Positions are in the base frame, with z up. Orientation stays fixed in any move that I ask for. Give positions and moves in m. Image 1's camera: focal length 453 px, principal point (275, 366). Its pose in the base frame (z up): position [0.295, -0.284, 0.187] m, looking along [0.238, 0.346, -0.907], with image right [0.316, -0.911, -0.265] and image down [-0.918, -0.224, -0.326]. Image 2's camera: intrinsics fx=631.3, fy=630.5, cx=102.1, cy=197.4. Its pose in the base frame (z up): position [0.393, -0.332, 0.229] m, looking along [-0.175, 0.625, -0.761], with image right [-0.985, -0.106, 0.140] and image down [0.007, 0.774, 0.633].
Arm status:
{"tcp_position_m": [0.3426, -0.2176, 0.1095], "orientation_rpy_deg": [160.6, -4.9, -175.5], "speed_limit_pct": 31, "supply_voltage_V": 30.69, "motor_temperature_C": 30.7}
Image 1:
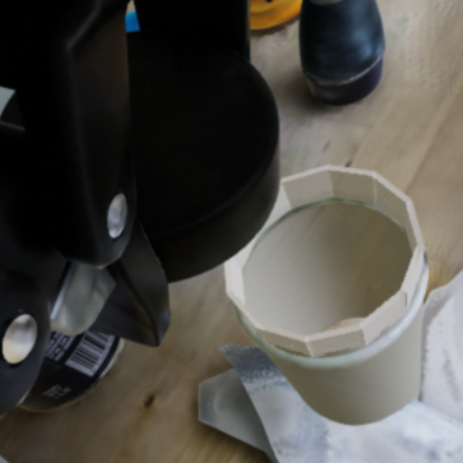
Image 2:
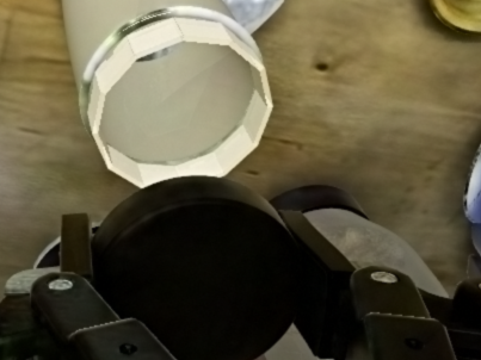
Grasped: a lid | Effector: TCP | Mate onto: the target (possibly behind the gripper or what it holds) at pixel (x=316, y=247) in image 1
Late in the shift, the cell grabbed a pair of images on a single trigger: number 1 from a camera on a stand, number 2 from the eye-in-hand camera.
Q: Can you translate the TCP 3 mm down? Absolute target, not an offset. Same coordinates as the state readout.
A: [0.3426, -0.2176, 0.1065]
